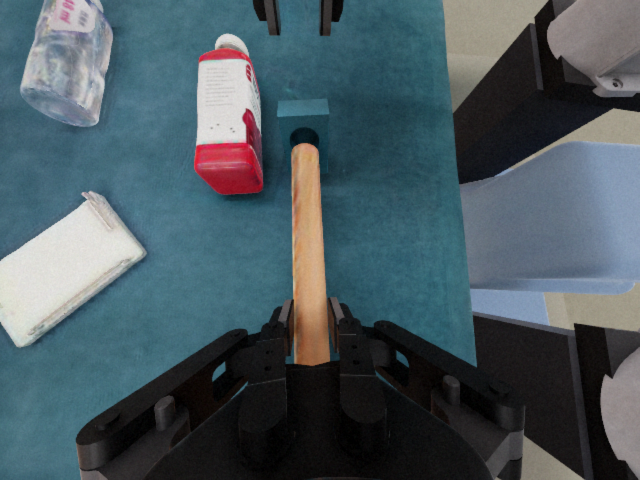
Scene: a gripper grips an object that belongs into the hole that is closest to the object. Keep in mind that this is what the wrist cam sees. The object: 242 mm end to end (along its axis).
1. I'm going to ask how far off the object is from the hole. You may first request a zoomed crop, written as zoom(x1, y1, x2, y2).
zoom(250, 90, 400, 240)
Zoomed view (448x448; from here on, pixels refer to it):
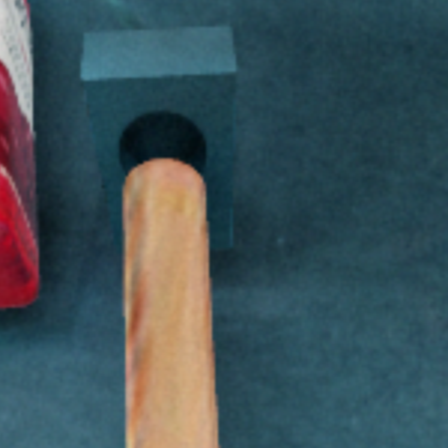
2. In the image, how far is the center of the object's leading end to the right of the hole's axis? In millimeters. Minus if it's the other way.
0
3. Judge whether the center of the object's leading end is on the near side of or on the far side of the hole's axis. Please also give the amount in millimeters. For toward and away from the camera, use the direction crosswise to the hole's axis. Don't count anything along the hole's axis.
Far side, 2 mm
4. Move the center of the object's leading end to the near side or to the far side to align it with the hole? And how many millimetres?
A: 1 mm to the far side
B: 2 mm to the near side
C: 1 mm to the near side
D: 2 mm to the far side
B
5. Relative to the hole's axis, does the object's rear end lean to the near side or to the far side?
Far side
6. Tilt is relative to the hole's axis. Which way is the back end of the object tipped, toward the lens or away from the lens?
Away from the lens
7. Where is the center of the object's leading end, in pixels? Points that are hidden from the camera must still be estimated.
(164, 186)
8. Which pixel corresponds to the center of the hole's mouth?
(162, 153)
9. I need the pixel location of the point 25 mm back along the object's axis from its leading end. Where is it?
(166, 253)
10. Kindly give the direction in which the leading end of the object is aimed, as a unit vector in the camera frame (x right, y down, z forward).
[-0.05, -0.96, 0.27]
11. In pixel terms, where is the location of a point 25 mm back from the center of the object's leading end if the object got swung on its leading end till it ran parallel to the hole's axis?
(166, 242)
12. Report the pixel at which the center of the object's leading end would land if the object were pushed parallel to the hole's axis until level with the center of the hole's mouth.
(163, 158)
